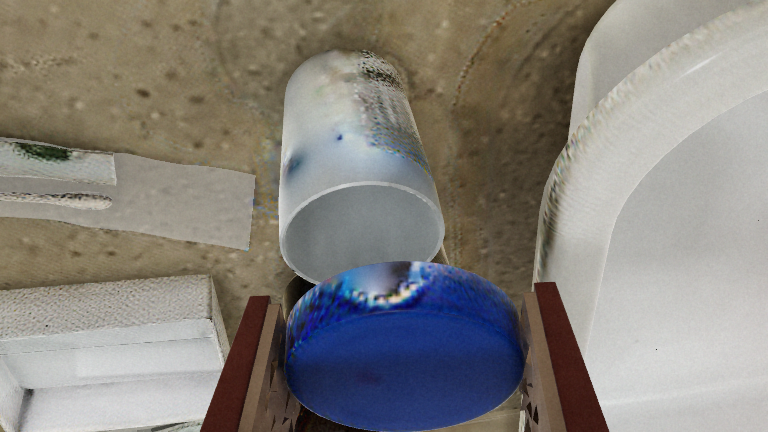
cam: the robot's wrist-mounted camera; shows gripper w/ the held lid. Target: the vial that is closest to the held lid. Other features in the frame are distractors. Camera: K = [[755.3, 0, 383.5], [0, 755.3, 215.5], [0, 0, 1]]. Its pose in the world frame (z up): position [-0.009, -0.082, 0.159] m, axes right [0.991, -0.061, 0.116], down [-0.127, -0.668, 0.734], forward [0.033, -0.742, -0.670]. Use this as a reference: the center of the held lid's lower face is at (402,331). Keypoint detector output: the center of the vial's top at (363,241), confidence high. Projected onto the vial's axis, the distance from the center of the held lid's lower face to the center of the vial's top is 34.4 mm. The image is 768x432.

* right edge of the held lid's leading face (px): (519,324)
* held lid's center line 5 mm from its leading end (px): (403,356)
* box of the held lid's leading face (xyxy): [287, 259, 518, 389]
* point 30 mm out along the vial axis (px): (378,359)
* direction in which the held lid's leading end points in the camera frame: [-0.01, -0.74, 0.67]
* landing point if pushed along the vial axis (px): (380,190)

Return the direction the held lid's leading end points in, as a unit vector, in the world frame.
[0.10, 0.00, -0.99]

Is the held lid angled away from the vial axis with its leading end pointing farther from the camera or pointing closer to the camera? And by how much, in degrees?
0.0°

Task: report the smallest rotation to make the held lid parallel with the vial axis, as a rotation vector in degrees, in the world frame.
[0, 6, 0]

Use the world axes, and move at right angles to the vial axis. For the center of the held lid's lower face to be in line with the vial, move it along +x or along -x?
-x

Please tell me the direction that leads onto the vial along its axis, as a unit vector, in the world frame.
[0.00, 0.00, -1.00]

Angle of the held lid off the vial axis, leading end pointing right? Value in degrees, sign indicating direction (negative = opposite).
5.9

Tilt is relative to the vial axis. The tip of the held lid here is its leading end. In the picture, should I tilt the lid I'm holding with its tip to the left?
Yes

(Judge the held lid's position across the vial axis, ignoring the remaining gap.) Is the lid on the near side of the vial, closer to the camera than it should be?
Yes
